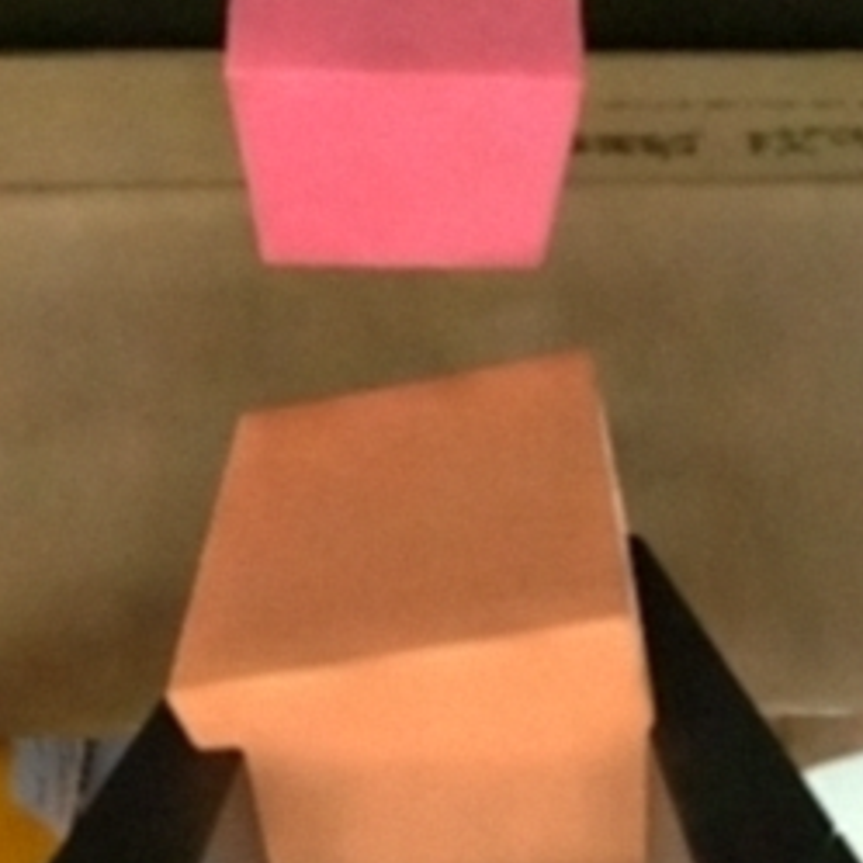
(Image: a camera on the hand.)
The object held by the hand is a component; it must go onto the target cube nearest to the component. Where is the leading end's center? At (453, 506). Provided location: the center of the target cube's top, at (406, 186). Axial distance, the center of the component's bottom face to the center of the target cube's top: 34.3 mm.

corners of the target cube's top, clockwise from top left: (222, 70), (589, 85), (542, 272), (261, 266)
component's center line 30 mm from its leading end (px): (449, 746)
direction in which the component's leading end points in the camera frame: [-0.04, -0.58, 0.81]
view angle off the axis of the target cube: 56 degrees
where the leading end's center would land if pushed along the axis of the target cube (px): (449, 231)
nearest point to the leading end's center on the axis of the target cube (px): (404, 477)
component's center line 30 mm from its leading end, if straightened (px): (457, 807)

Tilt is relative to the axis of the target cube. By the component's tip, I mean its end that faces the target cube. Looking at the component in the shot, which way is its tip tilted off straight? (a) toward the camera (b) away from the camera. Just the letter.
b

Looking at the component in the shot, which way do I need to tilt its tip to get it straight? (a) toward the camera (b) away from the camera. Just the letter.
a

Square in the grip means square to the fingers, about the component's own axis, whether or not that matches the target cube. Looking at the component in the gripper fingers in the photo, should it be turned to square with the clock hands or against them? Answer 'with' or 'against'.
with

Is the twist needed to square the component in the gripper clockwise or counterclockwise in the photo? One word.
clockwise

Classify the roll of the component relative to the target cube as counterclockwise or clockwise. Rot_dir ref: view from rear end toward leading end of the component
counterclockwise

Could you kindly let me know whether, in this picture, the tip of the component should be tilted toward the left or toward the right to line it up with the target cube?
The tip should be tilted toward the left.

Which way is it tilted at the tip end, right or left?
right

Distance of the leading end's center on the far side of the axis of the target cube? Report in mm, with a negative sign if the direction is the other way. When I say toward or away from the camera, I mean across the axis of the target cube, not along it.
9.4

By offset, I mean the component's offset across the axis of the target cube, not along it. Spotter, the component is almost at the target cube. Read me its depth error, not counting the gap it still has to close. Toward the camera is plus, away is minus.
-9.4 mm

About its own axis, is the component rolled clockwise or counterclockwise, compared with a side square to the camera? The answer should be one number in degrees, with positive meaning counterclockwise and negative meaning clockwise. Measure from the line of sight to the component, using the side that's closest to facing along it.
14

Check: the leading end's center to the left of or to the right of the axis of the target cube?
right
